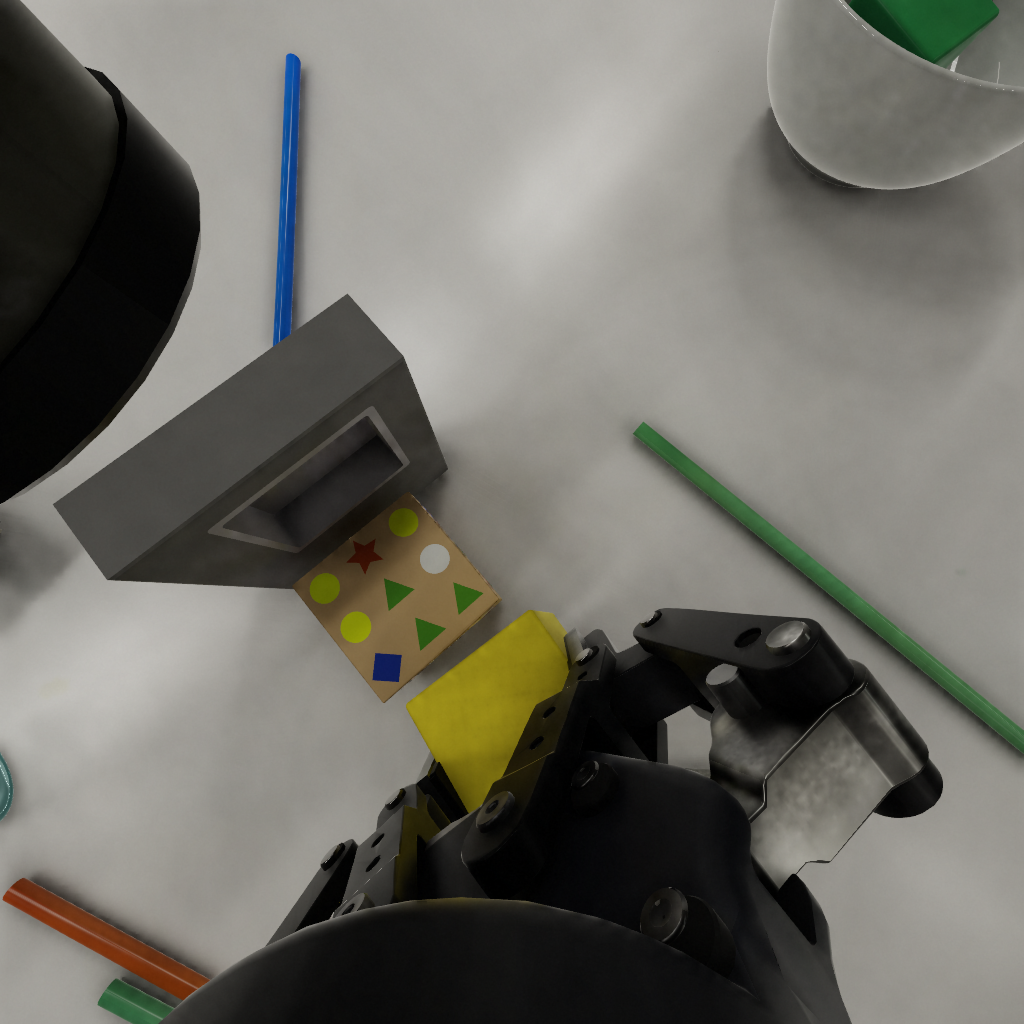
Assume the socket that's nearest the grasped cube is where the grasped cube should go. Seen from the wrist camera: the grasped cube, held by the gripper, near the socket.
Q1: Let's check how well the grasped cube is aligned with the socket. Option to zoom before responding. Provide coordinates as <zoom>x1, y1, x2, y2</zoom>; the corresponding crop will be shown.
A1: <zoom>80, 270, 680, 870</zoom>
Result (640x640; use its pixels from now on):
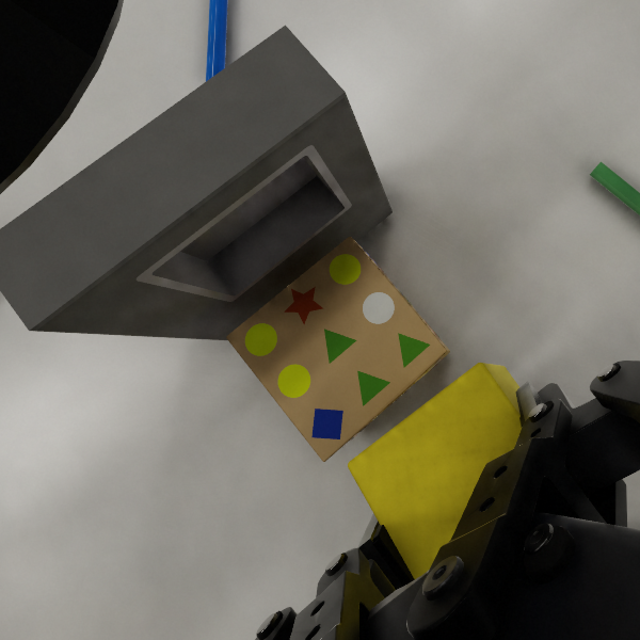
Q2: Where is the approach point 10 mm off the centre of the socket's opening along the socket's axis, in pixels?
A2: (285, 258)
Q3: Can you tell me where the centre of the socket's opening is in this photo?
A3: (265, 235)
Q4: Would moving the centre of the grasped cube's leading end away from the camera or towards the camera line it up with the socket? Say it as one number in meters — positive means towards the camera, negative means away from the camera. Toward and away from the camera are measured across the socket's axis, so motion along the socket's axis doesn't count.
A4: +0.0174
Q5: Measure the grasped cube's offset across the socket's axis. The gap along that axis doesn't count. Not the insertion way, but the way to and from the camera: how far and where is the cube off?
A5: 17.4 mm too far from the camera
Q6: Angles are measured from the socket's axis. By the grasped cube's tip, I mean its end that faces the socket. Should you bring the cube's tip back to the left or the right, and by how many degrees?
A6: The left, 7°
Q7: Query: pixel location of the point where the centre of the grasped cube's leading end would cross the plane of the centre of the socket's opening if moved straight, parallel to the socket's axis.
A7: (294, 238)
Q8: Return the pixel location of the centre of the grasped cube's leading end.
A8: (435, 407)
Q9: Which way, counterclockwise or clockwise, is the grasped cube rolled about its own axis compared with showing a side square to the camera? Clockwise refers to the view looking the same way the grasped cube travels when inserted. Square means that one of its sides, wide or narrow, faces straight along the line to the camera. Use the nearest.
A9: counterclockwise
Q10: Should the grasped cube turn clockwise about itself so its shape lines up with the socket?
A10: yes
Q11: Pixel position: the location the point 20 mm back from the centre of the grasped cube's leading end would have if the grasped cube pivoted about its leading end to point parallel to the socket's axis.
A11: (474, 454)
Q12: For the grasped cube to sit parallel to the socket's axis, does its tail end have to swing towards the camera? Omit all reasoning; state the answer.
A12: no
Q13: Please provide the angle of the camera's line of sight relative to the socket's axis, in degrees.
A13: 67°
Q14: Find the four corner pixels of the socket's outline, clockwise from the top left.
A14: (149, 274), (306, 154), (345, 208), (234, 296)
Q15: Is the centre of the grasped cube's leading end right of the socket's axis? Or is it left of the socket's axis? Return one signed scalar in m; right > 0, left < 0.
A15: +0.0065
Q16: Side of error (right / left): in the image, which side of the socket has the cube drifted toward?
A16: Right
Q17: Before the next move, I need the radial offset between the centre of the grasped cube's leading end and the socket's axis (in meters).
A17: 0.0186 m
